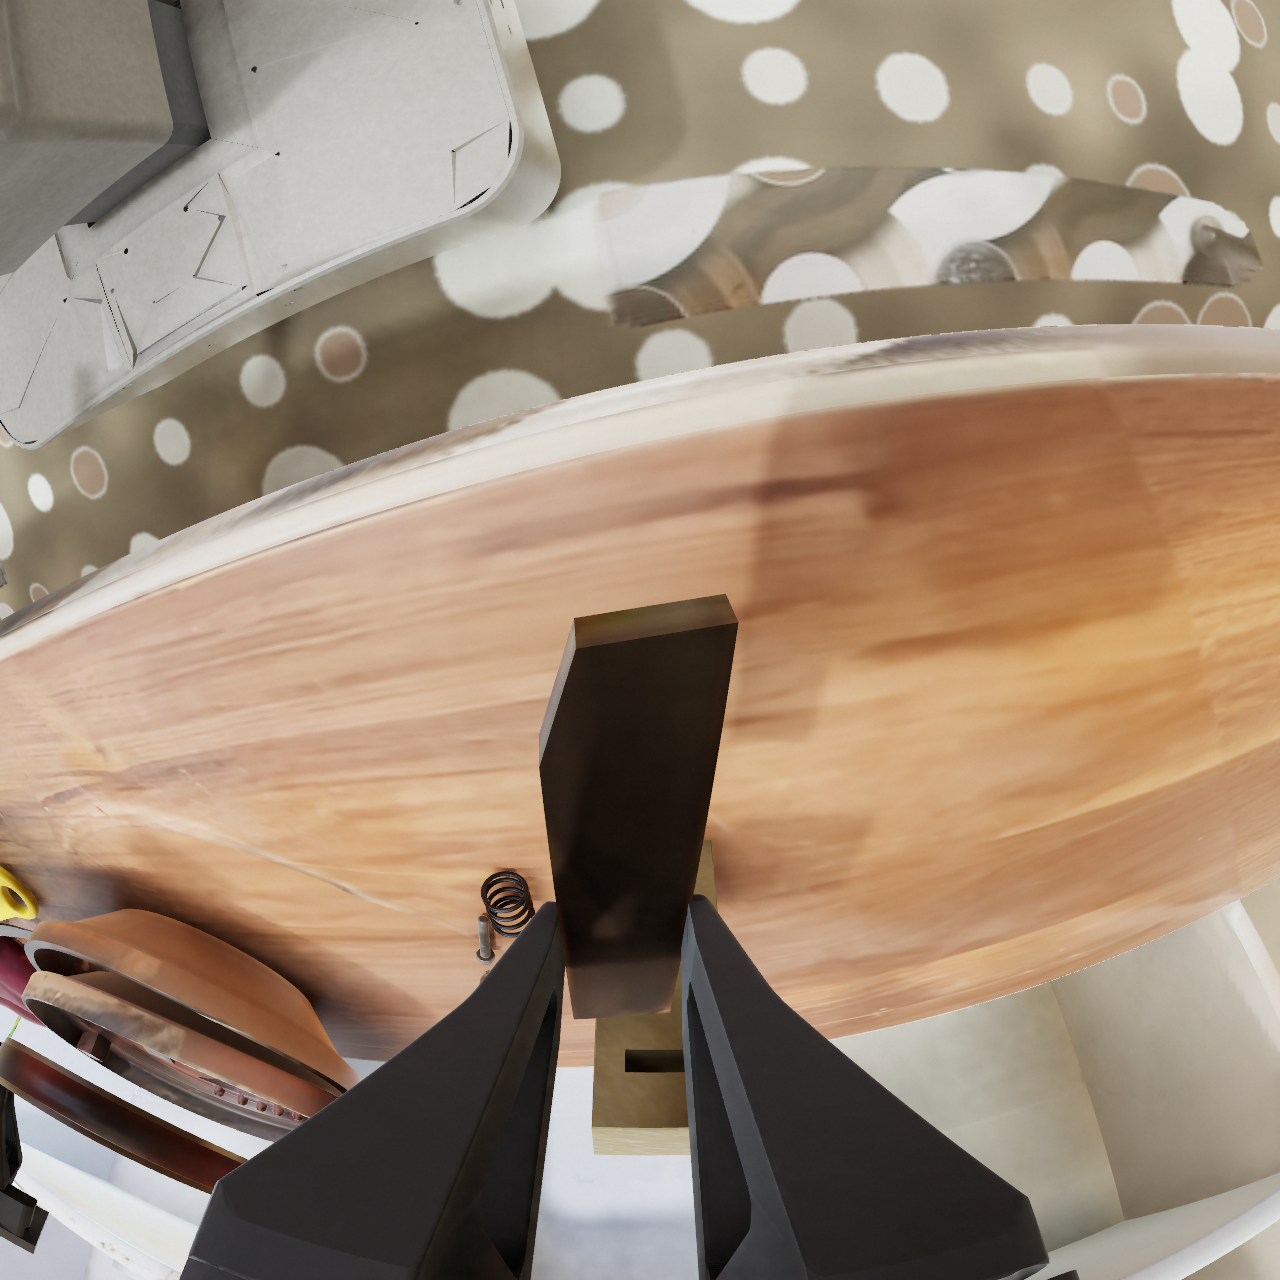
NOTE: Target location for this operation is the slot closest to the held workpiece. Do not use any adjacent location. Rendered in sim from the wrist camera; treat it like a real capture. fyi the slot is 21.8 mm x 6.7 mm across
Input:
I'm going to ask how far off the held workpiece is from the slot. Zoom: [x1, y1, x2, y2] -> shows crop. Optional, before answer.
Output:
[440, 720, 840, 1120]
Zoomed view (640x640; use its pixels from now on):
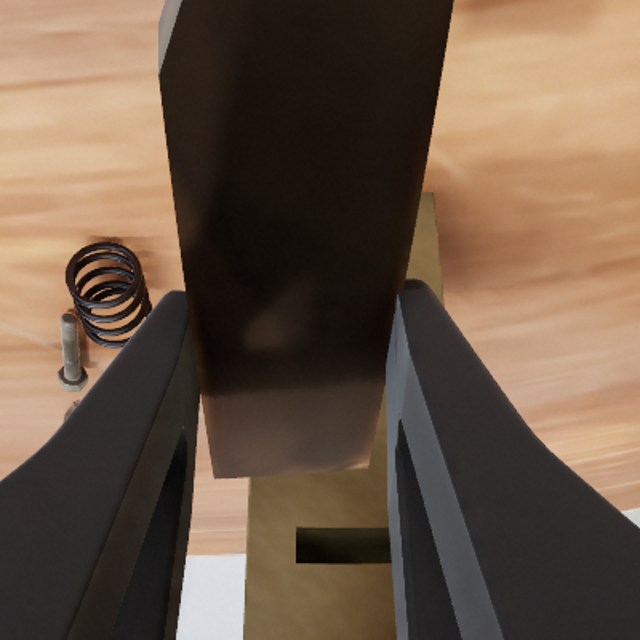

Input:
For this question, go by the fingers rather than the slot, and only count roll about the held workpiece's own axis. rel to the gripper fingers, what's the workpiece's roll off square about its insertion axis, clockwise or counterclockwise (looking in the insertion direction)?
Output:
counterclockwise

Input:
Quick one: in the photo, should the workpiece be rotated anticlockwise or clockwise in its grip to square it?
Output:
It should be rotated clockwise in its grip.

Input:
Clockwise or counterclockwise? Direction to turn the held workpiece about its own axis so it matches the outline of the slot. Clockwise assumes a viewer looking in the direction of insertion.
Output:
clockwise

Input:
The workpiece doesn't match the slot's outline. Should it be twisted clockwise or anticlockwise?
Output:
clockwise

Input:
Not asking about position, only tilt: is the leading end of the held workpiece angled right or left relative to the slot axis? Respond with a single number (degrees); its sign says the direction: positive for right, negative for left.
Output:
0.6

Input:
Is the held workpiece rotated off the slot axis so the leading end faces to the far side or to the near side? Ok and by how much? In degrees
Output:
0.6° to the near side
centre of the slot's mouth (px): (363, 545)
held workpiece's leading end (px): (289, 456)
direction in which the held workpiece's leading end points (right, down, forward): [-0.04, 0.83, 0.56]
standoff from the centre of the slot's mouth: 34.4 mm
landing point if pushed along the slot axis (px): (284, 533)
